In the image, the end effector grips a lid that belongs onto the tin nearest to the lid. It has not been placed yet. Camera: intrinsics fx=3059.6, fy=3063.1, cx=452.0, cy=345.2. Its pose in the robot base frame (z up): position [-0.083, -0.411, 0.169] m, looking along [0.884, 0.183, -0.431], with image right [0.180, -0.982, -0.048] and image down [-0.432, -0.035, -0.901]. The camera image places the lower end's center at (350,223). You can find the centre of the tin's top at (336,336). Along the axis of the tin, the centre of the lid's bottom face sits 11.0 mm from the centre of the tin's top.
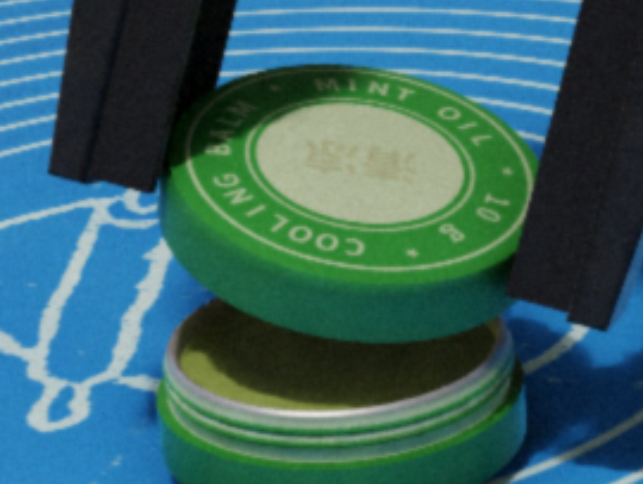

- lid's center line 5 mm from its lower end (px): (356,189)
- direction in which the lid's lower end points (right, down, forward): [-0.15, 0.78, 0.60]
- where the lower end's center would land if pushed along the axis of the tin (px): (356,307)
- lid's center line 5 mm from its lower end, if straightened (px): (348,185)

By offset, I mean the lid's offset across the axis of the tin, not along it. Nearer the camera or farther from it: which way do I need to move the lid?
Nearer the camera.

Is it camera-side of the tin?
No.

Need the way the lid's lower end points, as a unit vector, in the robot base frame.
[0.17, 0.23, -0.96]

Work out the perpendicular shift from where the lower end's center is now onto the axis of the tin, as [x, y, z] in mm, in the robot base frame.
[-8.3, 0.6, 0.0]

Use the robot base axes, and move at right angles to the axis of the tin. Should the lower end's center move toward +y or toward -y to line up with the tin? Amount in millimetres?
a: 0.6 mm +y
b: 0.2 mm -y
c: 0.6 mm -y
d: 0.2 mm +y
a

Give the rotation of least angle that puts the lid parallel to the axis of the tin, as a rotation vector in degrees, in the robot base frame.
[-13, 10, 0]

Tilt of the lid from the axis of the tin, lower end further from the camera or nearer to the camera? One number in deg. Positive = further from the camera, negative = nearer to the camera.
13

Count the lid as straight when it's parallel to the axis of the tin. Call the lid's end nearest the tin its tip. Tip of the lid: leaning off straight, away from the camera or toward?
Away

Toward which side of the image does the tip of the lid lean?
Left
